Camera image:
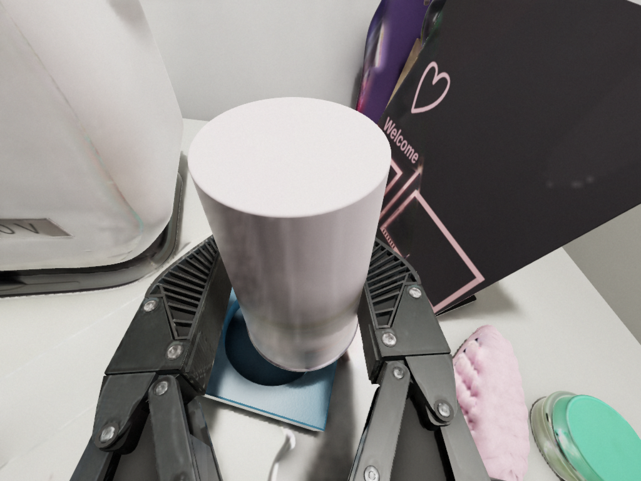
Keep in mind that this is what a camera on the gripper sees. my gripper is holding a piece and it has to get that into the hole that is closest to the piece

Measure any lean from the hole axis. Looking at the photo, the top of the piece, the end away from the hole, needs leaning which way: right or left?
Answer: right

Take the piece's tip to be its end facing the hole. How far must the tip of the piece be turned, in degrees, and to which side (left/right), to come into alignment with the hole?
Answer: 12 degrees, left

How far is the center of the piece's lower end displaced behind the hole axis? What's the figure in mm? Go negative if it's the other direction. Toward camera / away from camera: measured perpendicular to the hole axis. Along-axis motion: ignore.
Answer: 6.3

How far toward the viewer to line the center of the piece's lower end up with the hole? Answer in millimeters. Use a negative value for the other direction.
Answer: 6.3

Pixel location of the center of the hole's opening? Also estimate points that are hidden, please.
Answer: [275, 328]

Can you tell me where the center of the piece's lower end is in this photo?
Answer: [302, 309]

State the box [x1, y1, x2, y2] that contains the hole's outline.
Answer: [222, 281, 323, 385]

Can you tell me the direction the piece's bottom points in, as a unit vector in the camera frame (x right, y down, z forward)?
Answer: [-0.02, 0.60, 0.80]

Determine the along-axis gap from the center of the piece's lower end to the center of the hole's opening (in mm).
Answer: 36.3 mm

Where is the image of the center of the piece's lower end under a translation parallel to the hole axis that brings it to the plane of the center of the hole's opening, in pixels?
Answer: [294, 326]
